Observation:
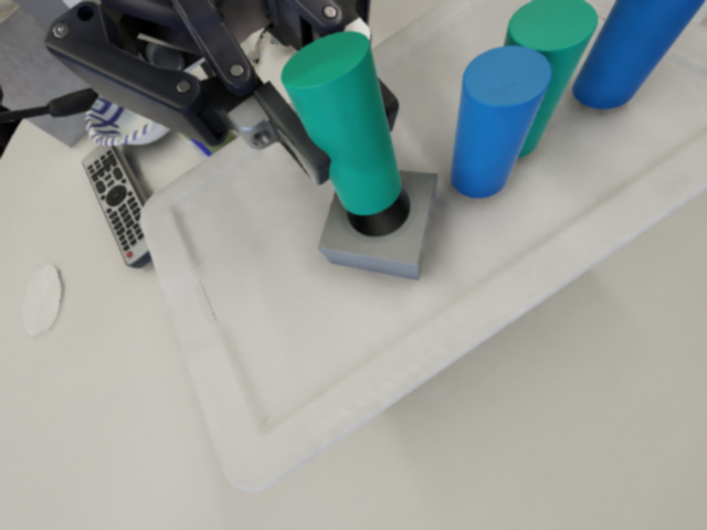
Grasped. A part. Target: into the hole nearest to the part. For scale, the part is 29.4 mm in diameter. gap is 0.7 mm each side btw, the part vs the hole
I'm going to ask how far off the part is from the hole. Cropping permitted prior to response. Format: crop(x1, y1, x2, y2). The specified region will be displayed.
crop(270, 10, 520, 260)
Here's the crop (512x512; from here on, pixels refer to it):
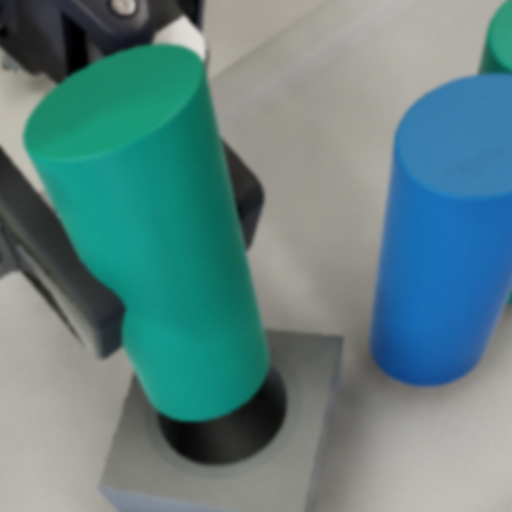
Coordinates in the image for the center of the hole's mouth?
(220, 405)
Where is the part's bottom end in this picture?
(206, 371)
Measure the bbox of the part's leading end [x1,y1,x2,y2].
[145, 324, 269, 422]
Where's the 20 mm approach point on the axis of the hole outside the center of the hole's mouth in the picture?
(207, 356)
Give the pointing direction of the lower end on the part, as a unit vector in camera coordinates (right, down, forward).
[0.29, 0.49, 0.82]
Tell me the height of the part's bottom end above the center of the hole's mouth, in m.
0.0060 m
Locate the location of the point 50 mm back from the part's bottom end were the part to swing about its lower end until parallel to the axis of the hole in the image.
(152, 193)
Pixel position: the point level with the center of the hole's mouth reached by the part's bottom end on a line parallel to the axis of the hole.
(210, 385)
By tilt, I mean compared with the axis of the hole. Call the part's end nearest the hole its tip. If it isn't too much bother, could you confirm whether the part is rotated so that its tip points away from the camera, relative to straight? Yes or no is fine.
No
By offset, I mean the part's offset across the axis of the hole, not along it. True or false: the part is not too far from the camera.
False
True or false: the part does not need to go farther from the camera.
True
